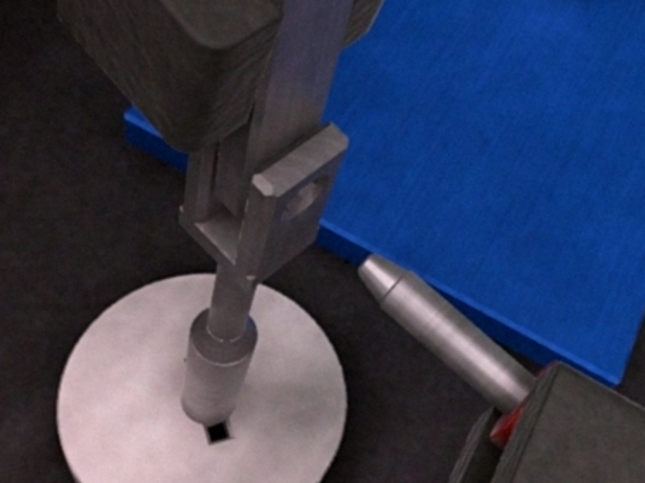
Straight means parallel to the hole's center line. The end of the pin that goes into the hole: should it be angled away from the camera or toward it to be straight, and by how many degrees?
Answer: Away from the camera, 3°
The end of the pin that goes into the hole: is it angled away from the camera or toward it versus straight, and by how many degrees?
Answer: Toward the camera, 3°
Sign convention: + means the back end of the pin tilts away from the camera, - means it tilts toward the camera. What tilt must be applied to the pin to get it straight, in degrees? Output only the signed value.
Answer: -3
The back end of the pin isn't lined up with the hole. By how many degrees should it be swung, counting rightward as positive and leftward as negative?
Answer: -5°
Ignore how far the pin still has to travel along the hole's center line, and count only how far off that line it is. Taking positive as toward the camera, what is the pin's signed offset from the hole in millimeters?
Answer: +6.7 mm
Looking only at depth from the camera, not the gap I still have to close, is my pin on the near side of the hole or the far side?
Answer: It's on the near side.
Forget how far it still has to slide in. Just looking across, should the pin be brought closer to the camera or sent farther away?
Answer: farther away
